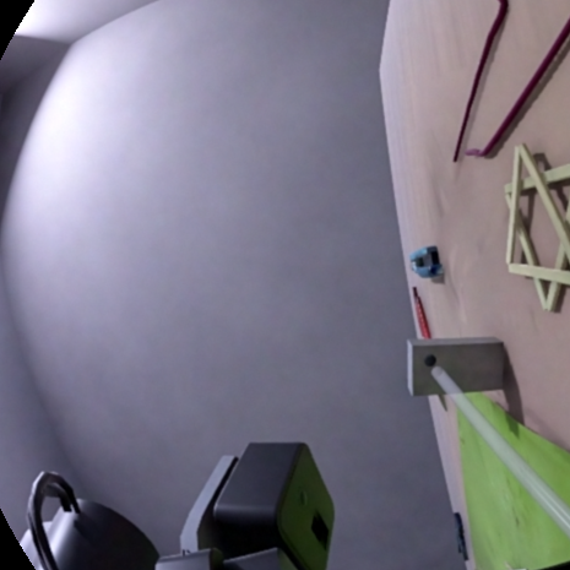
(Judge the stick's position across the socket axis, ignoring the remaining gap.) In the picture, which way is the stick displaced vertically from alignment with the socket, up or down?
Down
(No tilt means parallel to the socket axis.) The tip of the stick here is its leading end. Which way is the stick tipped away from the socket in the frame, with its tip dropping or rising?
rising
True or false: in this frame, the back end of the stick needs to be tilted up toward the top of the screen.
True
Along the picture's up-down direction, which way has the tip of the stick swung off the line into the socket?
Upward
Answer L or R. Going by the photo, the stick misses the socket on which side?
R
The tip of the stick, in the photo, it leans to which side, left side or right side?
left
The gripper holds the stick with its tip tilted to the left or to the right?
The tip is tilted to the left.
